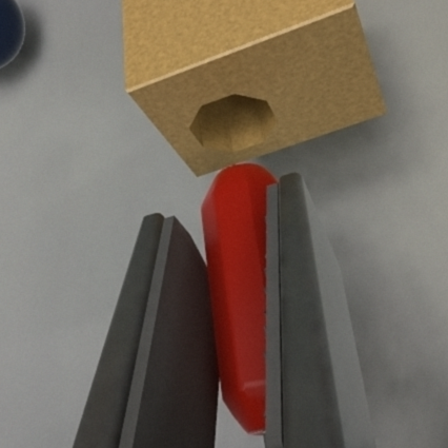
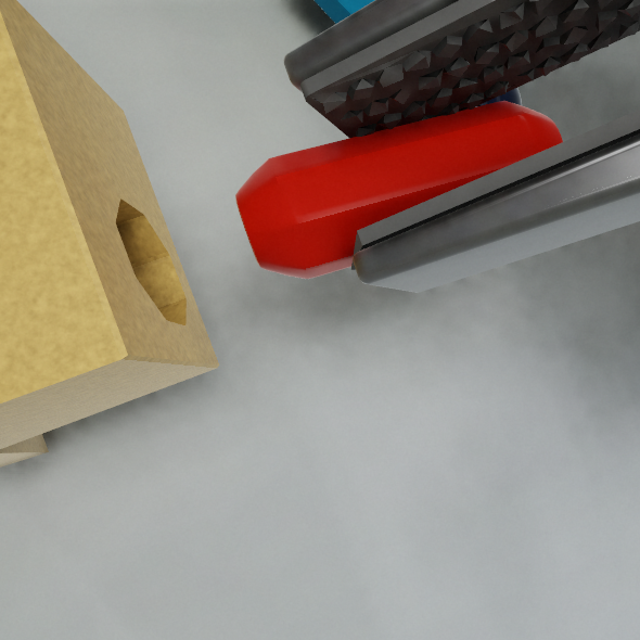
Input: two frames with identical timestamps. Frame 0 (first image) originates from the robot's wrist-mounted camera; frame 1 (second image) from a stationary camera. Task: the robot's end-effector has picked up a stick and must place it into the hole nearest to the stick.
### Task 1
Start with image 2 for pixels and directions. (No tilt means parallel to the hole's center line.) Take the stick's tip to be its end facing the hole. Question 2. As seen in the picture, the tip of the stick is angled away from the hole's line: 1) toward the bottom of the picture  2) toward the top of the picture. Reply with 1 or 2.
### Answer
2
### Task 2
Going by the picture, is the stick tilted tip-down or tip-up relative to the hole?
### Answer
tip-up
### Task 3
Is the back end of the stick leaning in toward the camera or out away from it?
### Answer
away
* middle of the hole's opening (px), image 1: (233, 124)
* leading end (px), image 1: (241, 176)
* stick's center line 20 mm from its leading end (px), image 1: (254, 265)
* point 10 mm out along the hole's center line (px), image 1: (239, 160)
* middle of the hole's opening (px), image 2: (154, 264)
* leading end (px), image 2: (247, 232)
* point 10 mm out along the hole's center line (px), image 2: (221, 241)
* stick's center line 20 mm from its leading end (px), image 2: (375, 197)
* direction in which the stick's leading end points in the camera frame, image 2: [-0.93, 0.31, -0.21]
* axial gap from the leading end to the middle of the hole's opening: 14.0 mm
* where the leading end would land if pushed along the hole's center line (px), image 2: (154, 264)
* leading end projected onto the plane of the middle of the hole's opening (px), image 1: (233, 124)
